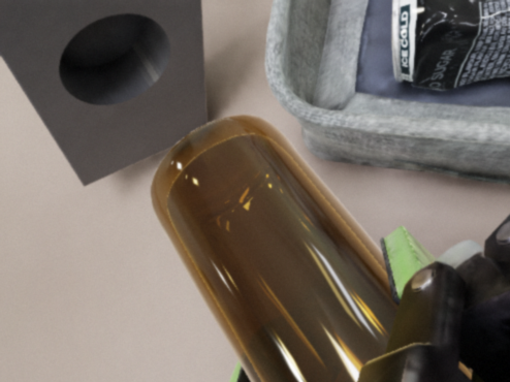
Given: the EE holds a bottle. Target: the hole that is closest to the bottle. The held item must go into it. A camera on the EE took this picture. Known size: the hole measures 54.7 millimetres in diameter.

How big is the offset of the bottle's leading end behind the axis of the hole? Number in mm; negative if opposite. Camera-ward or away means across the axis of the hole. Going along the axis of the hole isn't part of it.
-26.5

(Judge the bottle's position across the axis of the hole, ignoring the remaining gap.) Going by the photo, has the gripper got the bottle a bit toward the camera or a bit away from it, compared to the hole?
A bit toward the camera, 26.5 mm.

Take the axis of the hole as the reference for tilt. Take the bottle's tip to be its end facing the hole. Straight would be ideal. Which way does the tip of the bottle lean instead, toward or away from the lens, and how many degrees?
Away from the lens, 7°

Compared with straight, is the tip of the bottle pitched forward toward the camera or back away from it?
The tip is pitched back away from the camera.

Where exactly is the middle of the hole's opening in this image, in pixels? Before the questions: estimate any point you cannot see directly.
(118, 63)

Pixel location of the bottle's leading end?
(212, 165)

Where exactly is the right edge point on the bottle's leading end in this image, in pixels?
(267, 129)

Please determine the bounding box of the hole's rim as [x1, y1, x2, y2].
[59, 14, 169, 105]

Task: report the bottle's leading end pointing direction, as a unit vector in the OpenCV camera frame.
[-0.54, -0.72, 0.43]

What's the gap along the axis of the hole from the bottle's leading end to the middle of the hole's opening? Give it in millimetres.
84.5 mm

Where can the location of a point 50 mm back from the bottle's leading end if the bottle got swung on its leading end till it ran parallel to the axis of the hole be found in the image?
(287, 283)

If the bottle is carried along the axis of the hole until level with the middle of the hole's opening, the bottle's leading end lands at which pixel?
(114, 12)

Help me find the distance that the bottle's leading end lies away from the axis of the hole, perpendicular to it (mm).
28.5 mm
